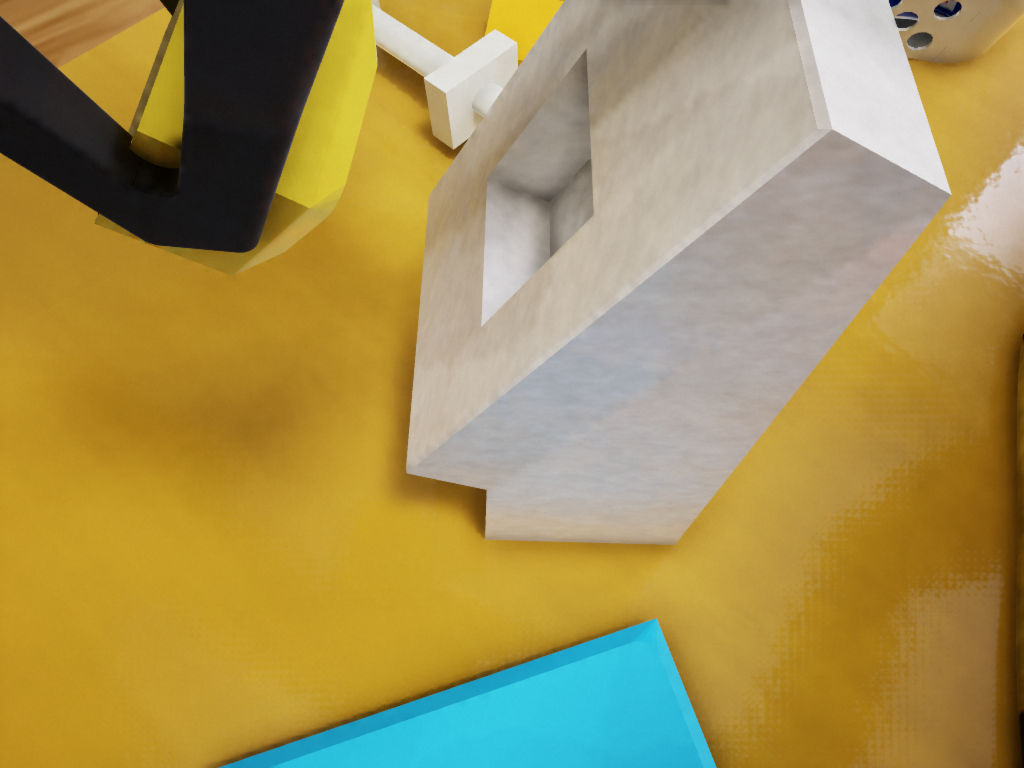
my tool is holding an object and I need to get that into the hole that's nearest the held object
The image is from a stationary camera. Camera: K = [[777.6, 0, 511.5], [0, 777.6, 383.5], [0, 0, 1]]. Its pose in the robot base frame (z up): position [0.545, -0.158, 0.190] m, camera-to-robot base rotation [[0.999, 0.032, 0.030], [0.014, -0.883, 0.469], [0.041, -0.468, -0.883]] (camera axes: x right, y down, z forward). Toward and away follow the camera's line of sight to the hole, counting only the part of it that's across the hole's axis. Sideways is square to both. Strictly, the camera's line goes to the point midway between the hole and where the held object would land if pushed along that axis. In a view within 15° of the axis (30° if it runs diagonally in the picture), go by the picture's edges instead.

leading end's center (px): (326, 159)
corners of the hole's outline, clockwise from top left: (586, 48), (593, 214), (481, 326), (487, 177)
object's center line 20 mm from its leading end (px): (185, 90)
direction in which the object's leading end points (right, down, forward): [0.80, 0.30, 0.52]
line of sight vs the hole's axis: 68°
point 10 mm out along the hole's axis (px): (479, 172)
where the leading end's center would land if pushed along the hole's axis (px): (532, 236)

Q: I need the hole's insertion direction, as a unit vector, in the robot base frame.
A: [0.89, 0.00, -0.46]

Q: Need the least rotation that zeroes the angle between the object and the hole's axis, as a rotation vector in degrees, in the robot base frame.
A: [0, -7, 1]

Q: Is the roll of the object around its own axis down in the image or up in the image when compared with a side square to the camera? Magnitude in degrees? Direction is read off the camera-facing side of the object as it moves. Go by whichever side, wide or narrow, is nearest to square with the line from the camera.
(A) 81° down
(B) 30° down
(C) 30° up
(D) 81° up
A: C

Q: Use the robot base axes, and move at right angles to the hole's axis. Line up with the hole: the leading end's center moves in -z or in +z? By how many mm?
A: -z, 0.2 mm

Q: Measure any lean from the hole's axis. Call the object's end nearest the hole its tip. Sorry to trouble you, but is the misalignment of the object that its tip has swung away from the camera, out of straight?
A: Yes

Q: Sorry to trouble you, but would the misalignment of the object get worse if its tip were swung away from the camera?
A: Yes

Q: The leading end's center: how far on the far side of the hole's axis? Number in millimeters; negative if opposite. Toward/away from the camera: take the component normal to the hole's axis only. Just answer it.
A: -6.9

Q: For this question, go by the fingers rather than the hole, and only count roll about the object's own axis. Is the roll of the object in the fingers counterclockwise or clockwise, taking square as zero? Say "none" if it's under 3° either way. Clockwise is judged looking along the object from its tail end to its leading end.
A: clockwise

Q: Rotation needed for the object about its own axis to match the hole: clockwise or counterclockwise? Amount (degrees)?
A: counterclockwise, 14°

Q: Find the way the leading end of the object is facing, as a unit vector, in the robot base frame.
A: [0.82, -0.01, -0.57]

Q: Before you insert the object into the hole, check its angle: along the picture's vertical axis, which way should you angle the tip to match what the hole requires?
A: Up

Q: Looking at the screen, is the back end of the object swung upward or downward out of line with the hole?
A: upward

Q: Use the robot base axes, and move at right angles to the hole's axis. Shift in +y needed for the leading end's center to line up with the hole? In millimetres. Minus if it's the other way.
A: 9.5

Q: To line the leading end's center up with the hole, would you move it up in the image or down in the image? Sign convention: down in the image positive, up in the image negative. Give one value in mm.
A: -6.6
